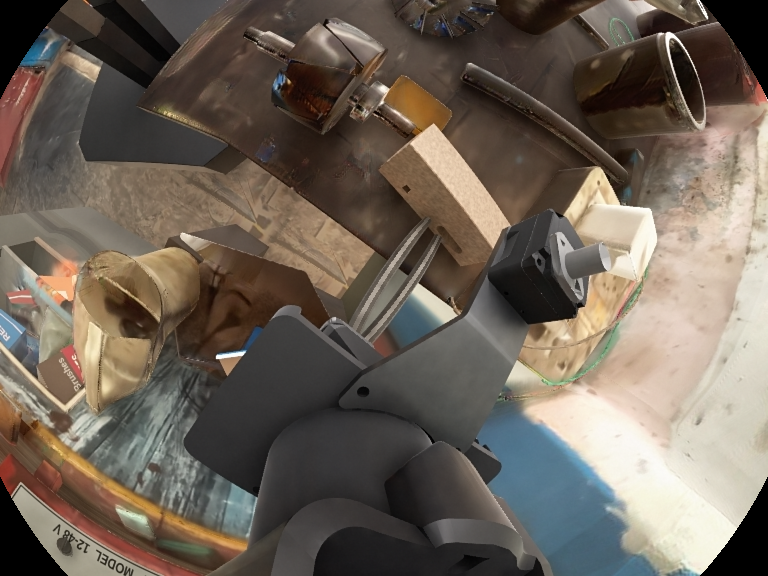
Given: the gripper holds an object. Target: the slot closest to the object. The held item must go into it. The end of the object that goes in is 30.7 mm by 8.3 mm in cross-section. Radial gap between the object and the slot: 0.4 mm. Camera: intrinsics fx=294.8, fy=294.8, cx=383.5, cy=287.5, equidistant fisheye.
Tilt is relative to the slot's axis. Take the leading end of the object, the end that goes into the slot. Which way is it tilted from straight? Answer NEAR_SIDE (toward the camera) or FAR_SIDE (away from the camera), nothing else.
FAR_SIDE

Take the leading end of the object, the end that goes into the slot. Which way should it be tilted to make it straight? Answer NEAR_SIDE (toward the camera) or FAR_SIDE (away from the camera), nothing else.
NEAR_SIDE

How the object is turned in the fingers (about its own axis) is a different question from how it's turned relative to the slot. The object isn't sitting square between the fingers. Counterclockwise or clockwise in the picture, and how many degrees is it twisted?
Clockwise, 19°

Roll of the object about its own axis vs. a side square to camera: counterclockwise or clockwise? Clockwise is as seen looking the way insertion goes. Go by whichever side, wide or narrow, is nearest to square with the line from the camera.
clockwise

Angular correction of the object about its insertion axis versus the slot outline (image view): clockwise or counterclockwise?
counterclockwise

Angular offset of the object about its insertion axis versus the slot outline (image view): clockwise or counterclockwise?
clockwise

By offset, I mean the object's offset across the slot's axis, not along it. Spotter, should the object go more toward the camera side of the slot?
No
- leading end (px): (433, 228)
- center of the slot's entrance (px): (449, 239)
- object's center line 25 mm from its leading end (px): (419, 249)
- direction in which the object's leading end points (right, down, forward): [0.52, -0.74, 0.43]
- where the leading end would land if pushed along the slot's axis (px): (434, 226)
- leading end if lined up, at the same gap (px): (448, 241)
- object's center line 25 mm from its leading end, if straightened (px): (418, 249)
